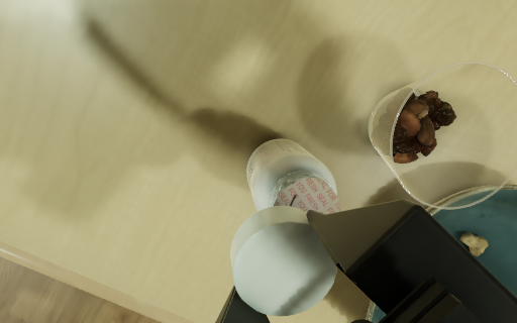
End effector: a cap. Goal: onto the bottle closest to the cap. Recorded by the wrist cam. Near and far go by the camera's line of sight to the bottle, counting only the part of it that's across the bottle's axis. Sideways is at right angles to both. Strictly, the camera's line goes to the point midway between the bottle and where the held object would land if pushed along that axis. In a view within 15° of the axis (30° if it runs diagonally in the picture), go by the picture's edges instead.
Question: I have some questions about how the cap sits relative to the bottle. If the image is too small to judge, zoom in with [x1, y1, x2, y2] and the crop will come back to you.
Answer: [190, 113, 400, 323]
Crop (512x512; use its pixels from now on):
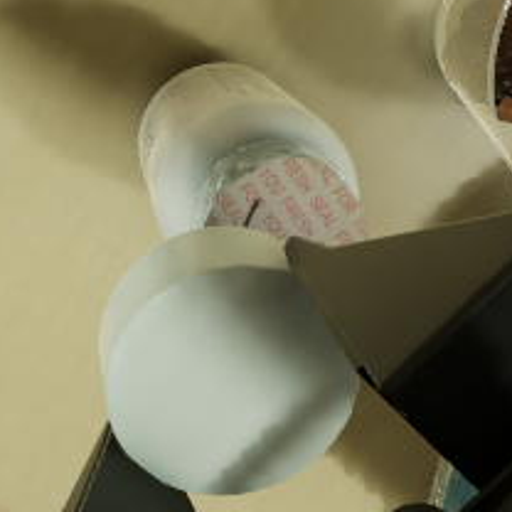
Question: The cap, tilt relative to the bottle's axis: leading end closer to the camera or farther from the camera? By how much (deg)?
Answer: Closer, 1°
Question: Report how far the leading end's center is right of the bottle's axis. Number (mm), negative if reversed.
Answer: -21.3
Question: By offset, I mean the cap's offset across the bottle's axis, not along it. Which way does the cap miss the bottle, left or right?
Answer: left
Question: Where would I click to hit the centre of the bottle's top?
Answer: [288, 242]
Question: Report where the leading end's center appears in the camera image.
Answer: [217, 335]
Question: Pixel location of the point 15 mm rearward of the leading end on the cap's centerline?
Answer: [233, 379]
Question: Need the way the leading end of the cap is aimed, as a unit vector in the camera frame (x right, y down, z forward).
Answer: [-0.12, -0.24, 0.96]
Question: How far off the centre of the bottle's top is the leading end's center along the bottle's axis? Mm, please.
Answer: 22.7 mm
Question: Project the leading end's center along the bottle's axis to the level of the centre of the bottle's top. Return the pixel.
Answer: [198, 283]
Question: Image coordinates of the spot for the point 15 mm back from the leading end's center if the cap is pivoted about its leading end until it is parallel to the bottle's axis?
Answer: [232, 378]
